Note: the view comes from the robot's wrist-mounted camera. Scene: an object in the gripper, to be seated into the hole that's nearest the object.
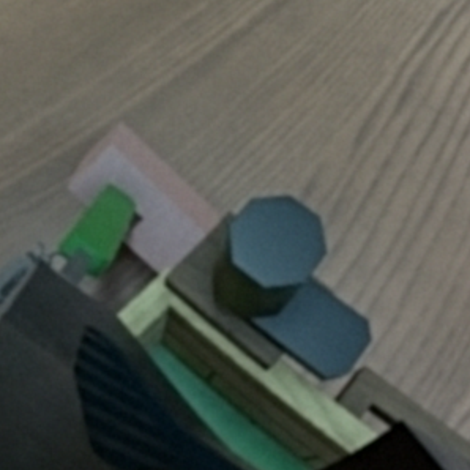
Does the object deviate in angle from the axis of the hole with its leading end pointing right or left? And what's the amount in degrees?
right, 4 deg
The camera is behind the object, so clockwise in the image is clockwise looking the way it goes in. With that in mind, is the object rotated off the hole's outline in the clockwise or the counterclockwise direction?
It's rotated off in the counterclockwise direction.
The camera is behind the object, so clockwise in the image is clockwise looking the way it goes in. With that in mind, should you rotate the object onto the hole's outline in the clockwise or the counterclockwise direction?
Rotate it in the clockwise direction.
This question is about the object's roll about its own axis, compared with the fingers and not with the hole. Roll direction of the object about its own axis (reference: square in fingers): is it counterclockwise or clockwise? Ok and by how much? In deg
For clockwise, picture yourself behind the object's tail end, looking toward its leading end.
counterclockwise, 7 deg
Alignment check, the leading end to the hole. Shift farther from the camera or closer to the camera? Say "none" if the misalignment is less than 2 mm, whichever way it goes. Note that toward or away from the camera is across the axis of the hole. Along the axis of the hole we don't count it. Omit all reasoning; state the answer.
farther
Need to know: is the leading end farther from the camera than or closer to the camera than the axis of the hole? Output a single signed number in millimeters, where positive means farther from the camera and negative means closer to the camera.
-5.7
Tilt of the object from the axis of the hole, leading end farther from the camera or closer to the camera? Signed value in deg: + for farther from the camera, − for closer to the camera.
3
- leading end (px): (118, 198)
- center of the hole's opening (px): (122, 213)
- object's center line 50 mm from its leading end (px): (91, 242)
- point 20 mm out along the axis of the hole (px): (117, 232)
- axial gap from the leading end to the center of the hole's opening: 3.7 mm
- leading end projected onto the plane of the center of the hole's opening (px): (119, 195)
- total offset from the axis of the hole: 6.1 mm
